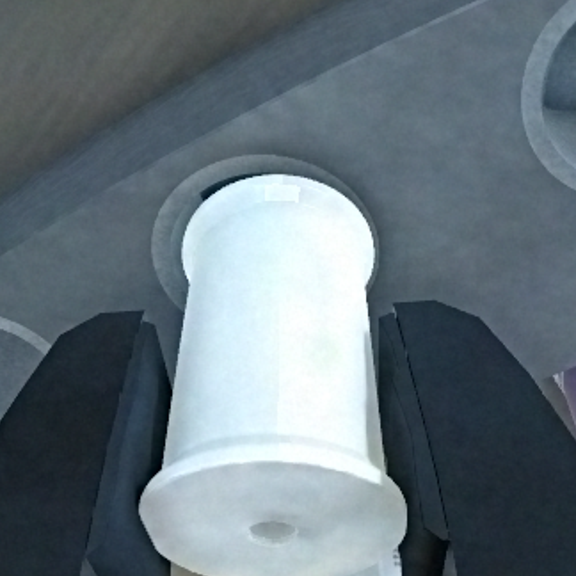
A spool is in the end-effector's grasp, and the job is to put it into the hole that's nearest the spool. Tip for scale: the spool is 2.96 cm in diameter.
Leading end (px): x=278, y=254
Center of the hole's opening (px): x=264, y=257
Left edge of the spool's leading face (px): x=183, y=248
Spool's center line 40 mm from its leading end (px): x=273, y=474
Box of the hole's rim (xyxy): [170, 173, 359, 330]
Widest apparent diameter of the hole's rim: 190 px
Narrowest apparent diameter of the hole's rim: 156 px
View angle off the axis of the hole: 35 degrees
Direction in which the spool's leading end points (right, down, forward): [-0.02, -0.65, 0.76]
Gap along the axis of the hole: 3.0 mm
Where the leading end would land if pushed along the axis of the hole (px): x=278, y=243
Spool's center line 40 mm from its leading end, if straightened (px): x=264, y=457

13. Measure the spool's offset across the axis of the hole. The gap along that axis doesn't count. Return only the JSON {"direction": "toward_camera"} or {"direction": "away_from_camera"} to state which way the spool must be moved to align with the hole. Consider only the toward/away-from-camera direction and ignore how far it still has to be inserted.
{"direction": "away_from_camera"}

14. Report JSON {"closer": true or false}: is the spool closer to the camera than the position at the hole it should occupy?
{"closer": true}

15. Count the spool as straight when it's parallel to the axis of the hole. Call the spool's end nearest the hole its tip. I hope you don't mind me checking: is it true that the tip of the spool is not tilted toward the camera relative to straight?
No

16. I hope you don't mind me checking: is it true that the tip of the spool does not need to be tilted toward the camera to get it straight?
Yes

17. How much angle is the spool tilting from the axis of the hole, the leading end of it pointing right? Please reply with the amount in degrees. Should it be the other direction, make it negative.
-2

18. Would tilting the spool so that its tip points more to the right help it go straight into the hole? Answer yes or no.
yes
